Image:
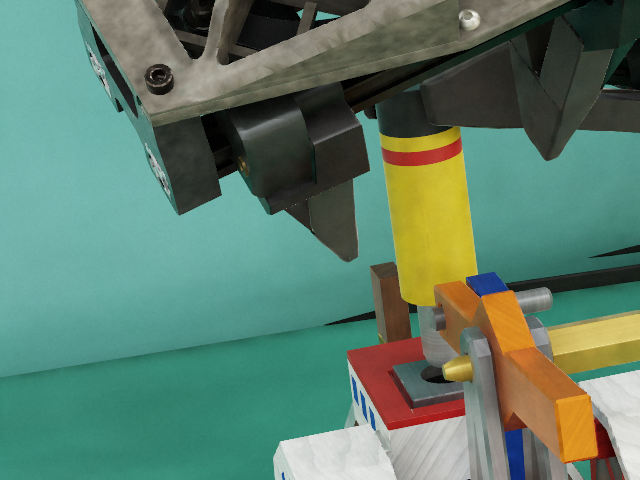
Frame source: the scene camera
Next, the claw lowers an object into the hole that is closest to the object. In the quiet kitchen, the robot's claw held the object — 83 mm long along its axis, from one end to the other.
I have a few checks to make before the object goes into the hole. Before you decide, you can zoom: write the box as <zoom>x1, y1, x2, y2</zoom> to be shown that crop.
<zoom>320, 170, 590, 440</zoom>
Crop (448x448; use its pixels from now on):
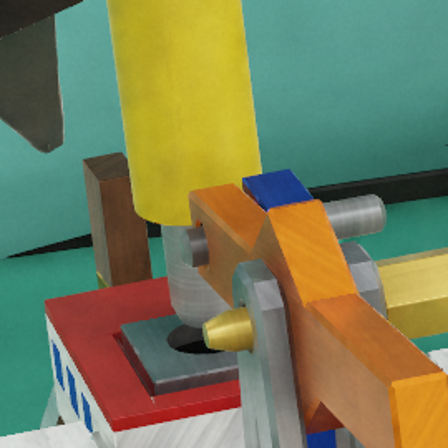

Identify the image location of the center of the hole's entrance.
[209, 336]

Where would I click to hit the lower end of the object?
[213, 314]

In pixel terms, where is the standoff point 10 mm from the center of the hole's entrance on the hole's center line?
[203, 281]

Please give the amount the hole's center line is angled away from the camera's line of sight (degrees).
66 degrees

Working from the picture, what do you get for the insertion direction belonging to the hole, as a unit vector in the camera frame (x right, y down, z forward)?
[0.12, 0.93, 0.34]

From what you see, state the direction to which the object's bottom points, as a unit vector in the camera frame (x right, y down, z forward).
[0.14, 0.93, 0.34]

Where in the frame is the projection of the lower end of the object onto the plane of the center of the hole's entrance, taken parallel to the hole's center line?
[215, 324]

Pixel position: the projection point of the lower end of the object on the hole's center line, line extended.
[208, 325]

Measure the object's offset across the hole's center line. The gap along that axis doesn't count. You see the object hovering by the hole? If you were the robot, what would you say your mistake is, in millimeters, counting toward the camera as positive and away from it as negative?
-4.5 mm

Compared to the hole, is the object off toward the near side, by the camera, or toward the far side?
Toward the far side, 4.5 mm.

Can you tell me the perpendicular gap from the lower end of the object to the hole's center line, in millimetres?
4.6 mm
